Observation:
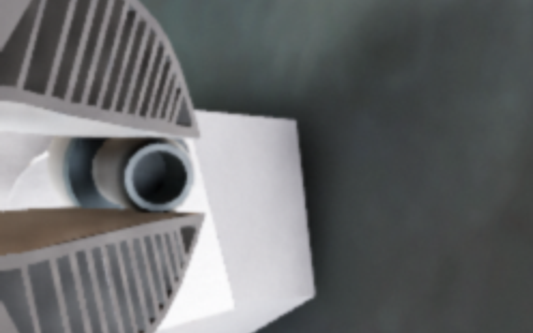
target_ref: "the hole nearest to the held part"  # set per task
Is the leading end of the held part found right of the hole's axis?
yes

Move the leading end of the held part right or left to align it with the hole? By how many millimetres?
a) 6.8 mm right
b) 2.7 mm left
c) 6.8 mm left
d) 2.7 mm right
b

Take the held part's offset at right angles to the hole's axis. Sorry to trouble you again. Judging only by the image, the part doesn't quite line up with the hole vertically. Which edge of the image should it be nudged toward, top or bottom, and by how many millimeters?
Bottom, 8.7 mm

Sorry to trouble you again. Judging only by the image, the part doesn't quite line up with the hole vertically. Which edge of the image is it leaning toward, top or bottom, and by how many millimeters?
Top, 8.7 mm

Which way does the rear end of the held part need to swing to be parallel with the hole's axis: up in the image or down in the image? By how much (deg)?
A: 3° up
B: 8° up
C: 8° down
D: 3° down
B

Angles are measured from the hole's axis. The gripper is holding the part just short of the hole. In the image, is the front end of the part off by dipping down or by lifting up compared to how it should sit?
up

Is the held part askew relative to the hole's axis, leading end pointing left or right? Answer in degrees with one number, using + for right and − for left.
-6

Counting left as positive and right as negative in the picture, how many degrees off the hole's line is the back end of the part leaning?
-6°

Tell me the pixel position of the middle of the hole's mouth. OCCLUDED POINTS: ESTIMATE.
(88, 216)

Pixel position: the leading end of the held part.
(109, 163)

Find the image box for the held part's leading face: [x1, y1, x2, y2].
[45, 102, 171, 223]

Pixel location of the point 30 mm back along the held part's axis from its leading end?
(157, 177)

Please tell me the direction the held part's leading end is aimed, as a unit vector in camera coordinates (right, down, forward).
[-0.54, -0.07, 0.84]

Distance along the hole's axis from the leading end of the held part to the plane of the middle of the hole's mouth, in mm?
Can't tell exactly from nearly end-on: probably 0 to 22 mm. A look from the side would settle it.

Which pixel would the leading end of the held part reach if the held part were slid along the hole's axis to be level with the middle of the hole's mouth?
(106, 165)

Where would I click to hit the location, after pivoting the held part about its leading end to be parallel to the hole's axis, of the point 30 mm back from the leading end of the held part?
(135, 147)
